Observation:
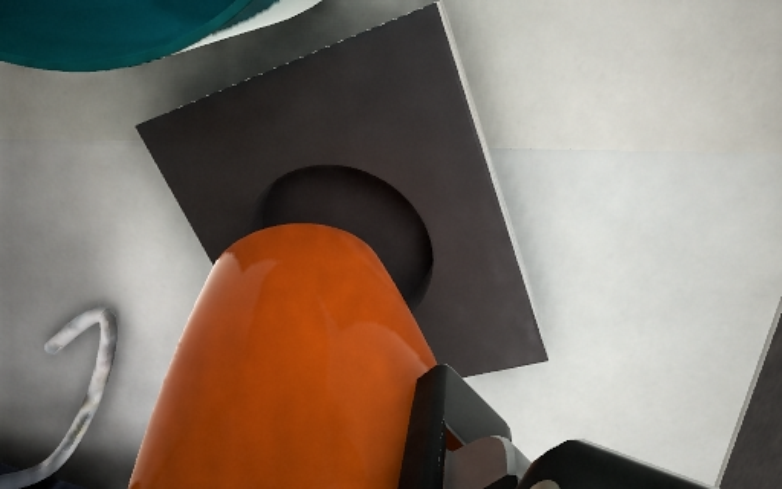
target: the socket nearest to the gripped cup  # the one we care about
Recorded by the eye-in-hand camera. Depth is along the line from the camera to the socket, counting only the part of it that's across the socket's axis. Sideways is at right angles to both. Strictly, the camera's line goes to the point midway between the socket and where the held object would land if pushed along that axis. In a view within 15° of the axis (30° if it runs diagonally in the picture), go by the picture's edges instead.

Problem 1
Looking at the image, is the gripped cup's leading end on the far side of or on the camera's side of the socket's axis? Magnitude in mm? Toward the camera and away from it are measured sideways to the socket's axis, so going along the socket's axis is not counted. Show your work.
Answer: Leading end at (298, 284), socket at (336, 257)
Gap along the axis ≈ 11.0 mm
Pushed straight in, it lands at (309, 267)
Its miss has a component of 21.5 px away from the camera
Scale that way ≈ 2.69 px/mm
Offset = 21.5 / 2.69 = 8.0 mm
Answer: 8.0 mm to the far side

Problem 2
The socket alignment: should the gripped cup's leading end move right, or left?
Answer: right

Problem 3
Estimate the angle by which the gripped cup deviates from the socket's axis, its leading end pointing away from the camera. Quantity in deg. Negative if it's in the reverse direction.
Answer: -8

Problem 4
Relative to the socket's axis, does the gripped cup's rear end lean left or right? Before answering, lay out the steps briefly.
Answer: Leading end at (298, 284)
50 mm back along its center line: (308, 444)
If it were straight, that would be at (230, 401)
The difference has a component of 91.0 px right
At about 4.43 px/mm, that's 91.0 / 4.43 = 20.5 mm
Its rear end leans asin(20.5 / 50) = 24° that way, so its leading end points left
Answer: right
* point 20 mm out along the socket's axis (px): (319, 290)
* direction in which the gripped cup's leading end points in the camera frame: [-0.16, -0.69, 0.70]
